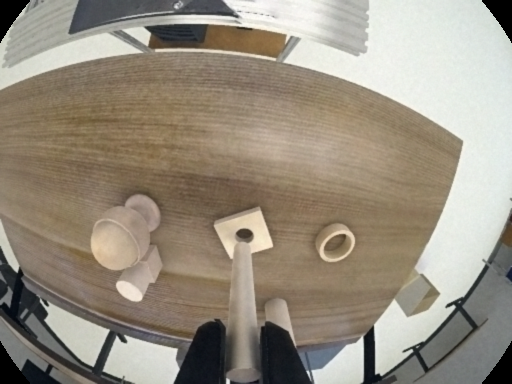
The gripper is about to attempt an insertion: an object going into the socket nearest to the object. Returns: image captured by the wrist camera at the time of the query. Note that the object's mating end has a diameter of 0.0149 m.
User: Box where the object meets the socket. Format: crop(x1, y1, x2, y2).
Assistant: crop(180, 200, 280, 300)
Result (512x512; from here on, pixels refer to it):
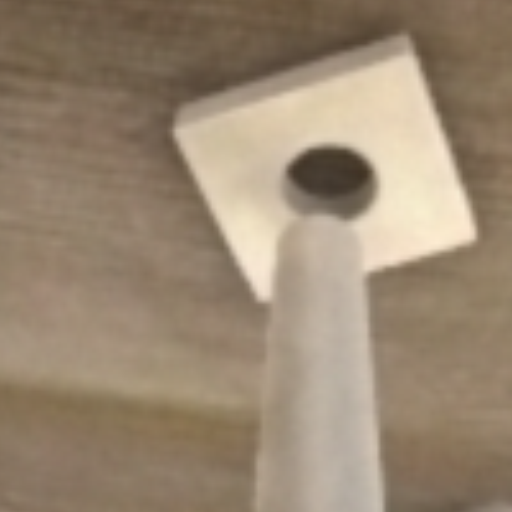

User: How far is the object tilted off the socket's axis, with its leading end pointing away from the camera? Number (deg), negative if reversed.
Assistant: 10

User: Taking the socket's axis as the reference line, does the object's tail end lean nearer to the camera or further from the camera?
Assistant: Nearer

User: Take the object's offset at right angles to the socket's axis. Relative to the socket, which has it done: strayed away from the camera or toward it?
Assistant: away

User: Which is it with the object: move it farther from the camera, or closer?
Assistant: Move it closer to the camera, 2.0 mm.

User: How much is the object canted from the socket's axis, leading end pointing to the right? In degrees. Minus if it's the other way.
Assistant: -1

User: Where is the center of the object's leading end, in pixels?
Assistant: [318, 252]

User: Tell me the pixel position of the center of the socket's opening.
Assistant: [329, 186]

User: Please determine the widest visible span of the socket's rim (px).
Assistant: 93 px

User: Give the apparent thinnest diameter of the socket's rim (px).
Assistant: 77 px

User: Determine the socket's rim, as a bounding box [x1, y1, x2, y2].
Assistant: [283, 147, 376, 224]

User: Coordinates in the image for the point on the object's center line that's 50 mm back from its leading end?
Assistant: [323, 425]

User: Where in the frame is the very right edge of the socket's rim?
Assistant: [376, 186]

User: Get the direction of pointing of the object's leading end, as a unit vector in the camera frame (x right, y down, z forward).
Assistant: [-0.07, -0.19, 0.98]

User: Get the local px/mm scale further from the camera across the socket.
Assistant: 4.5

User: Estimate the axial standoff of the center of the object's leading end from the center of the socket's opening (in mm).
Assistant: 17.5 mm

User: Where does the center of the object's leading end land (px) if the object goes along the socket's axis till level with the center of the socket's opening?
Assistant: [318, 195]
